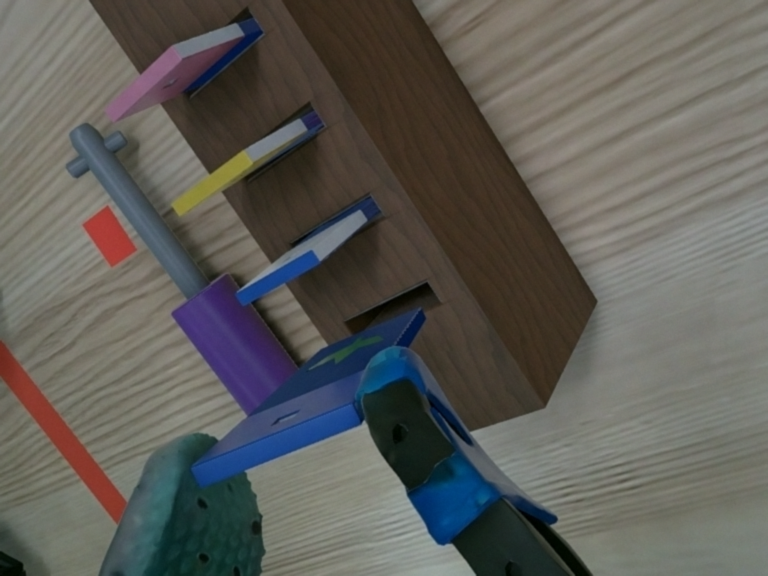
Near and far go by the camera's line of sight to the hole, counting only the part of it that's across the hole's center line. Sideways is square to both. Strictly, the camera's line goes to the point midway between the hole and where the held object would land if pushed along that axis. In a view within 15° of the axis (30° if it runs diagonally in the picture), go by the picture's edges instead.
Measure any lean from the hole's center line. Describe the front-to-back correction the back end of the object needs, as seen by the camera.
Leaning away from the camera
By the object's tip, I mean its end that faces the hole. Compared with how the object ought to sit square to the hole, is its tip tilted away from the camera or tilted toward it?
Away from the camera
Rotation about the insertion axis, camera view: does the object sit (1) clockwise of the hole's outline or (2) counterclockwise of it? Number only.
1
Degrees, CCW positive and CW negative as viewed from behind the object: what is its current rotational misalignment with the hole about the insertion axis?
-6°
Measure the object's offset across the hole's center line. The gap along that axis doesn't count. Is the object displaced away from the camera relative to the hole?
No
